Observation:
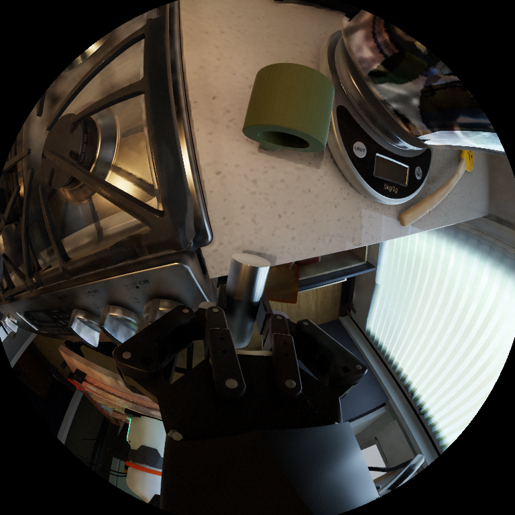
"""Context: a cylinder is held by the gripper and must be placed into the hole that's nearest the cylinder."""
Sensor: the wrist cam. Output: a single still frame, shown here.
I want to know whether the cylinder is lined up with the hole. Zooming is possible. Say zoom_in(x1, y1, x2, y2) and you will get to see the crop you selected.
zoom_in(80, 90, 400, 410)
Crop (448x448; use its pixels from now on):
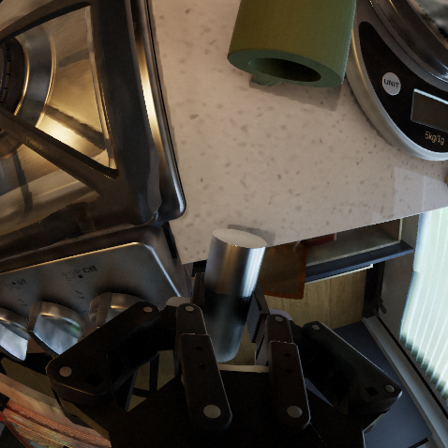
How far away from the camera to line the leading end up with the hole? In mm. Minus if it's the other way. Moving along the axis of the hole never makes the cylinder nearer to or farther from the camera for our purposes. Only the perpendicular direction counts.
-14.6
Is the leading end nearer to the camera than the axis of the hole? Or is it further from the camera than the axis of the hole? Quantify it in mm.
14.6 mm further
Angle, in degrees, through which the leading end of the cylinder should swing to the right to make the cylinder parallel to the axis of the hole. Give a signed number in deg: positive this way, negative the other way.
-2
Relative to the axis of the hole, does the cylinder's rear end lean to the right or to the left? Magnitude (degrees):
2° left
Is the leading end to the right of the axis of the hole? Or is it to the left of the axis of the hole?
left
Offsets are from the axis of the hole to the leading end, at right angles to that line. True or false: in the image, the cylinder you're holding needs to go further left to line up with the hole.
False
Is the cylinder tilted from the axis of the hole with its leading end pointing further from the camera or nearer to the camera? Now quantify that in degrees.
6° further
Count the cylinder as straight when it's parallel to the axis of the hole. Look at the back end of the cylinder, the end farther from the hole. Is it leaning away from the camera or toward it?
Toward it
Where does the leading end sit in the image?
(239, 237)
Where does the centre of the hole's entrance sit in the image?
(284, 70)
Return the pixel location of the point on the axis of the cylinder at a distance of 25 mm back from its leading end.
(230, 277)
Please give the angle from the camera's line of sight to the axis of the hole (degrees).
74
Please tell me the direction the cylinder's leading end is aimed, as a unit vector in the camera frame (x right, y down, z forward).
[0.22, -0.94, -0.26]
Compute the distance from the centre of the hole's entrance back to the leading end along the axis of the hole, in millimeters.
88.3
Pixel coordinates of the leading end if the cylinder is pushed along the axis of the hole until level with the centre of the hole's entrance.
(272, 75)
